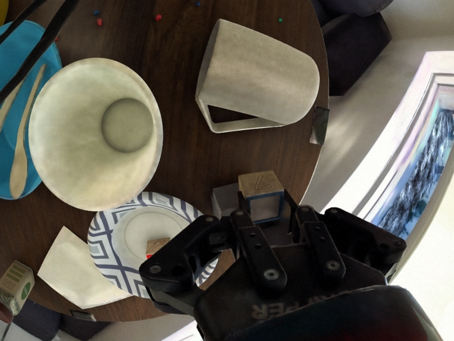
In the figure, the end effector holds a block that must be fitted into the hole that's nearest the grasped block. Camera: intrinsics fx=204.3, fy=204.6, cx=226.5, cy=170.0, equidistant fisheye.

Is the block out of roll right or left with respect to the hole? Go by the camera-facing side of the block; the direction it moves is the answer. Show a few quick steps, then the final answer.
Across its leading end, its midline runs from (242, 213) to (276, 207)
Matched to the hole, that would run from (243, 215) to (275, 206)
So it's rolled about 8° left
Answer: left
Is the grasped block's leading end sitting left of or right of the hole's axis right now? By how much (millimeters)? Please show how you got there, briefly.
Leading end at (259, 210), hole at (256, 216)
Gap along the axis ≈ 7.1 mm
Pushed straight in, it lands at (259, 216)
Its miss has a component of 3.6 px right
Scale that way ≈ 1.12 px/mm
Offset = 3.6 / 1.12 = 3.2 mm
Answer: right, 3.2 mm
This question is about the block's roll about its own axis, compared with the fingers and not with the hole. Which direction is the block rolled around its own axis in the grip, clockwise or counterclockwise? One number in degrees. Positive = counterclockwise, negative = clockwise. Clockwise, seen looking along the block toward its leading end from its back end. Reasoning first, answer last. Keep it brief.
Across its leading end, its midline runs from (242, 213) to (276, 207)
Square in the fingers, that would run from (242, 212) to (277, 209)
So it's rolled about 7° counterclockwise
Answer: 7
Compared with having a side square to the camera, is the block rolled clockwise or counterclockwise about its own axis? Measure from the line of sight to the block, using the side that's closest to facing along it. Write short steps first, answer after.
Across its leading end, its midline runs from (242, 213) to (276, 207)
Square to the camera, that would run from (242, 210) to (277, 210)
So it's rolled about 16° counterclockwise
Answer: counterclockwise
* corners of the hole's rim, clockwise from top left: (233, 209), (265, 200), (280, 223), (245, 234)
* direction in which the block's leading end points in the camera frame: [0.08, 0.85, 0.52]
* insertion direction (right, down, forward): [0.08, 0.84, 0.54]
